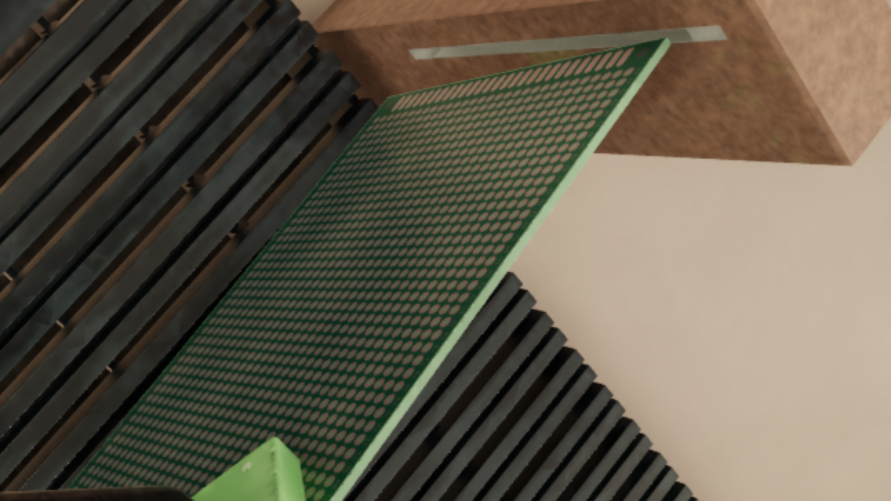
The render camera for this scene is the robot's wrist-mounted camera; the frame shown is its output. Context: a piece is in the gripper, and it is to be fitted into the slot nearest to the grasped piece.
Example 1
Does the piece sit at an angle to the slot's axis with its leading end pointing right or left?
Left
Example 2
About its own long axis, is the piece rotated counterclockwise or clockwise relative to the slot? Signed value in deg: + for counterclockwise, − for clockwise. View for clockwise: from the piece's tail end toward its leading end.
+1
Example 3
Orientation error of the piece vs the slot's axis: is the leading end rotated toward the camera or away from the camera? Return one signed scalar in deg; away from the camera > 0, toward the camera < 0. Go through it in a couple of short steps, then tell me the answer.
If it were straight, the piece would be seen about 64° from end-on
It's seen about 56° from end-on
Its tail end leans 64 - 56 = 8° toward the camera, so its leading end points away from the camera
=> +8
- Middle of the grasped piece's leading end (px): (510, 73)
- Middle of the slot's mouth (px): (540, 45)
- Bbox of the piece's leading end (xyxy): [388, 36, 672, 101]
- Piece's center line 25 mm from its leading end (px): (440, 164)
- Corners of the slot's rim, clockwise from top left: (425, 49), (686, 28), (693, 40), (432, 57)
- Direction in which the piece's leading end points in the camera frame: [0.57, -0.75, 0.33]
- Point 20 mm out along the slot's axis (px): (477, 117)
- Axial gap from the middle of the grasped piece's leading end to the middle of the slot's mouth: 8.8 mm
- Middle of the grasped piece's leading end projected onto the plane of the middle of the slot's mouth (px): (537, 42)
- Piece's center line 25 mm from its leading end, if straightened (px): (430, 165)
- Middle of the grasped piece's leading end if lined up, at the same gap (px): (513, 76)
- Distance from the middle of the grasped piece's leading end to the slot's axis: 0.8 mm
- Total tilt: 8°
